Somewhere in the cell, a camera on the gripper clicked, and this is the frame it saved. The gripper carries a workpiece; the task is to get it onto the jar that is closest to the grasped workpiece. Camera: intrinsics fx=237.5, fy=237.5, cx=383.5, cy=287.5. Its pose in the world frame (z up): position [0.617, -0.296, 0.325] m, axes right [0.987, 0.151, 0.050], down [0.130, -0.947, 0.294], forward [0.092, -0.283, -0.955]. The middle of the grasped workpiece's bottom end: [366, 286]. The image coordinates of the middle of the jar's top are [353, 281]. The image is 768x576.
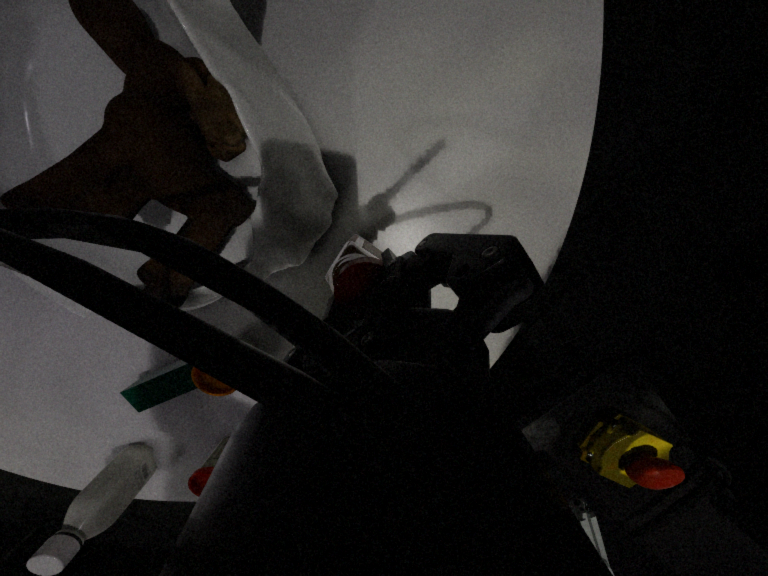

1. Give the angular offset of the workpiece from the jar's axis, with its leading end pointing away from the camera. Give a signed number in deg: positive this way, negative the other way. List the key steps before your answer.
If it were straight, the workpiece would be seen about 17° from end-on
It's seen about 22° from end-on
Its tail end leans 22 - 17 = 5° further from the camera, so its leading end points nearer to the camera
Answer: -5

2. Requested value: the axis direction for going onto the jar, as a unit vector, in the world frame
[0.00, 0.00, -1.00]

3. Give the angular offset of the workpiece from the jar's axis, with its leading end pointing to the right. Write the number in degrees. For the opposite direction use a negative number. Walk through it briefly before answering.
Leading end at [366, 286]
10 mm back along its center line: [366, 291]
If it were straight, that would be at [366, 290]
The difference has a component of 0.3 px to the right
At about 1.46 px/mm, that's 0.3 / 1.46 = 0.2 mm
Its tail end leans asin(0.2 / 10) = 1° that way, so its leading end points to the left
Answer: -1

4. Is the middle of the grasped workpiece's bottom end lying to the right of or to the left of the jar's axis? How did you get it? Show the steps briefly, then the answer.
Leading end at [366, 286], jar at [353, 281]
Gap along the axis ≈ 10.7 mm
Pushed straight on, it lands at [366, 282]
Its miss has a component of 12.9 px to the right
Scale that way ≈ 1.31 px/mm
Offset = 12.9 / 1.31 = 9.8 mm
Answer: right

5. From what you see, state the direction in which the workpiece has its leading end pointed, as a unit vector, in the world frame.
[-0.02, 0.09, -1.00]

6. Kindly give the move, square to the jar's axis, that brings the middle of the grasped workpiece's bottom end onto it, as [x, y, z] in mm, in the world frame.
[-9.9, -0.7, 0.0]

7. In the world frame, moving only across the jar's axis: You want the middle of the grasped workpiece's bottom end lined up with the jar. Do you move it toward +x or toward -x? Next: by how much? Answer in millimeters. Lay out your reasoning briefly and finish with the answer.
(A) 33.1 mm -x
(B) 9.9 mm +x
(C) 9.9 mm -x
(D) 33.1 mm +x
Move to the right ≈ -9.9 mm, along [1.00, -0.04, 0.00]
Move further from the camera ≈ 1.0 mm, along [-0.04, -1.00, 0.00]
x: -9.9 × 1.0 + 1.0 × -0.04 = -9.9 mm
Answer: C

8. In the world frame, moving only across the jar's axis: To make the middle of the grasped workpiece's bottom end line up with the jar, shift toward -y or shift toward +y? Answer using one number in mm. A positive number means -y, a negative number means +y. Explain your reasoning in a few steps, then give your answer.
Move to the right ≈ -9.9 mm, along [1.00, -0.04, 0.00]
Move further from the camera ≈ 1.0 mm, along [-0.04, -1.00, 0.00]
y: -9.9 × -0.04 + 1.0 × -1.0 = -0.6 mm
Answer: 0.6
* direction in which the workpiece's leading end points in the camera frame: [-0.05, -0.38, 0.92]
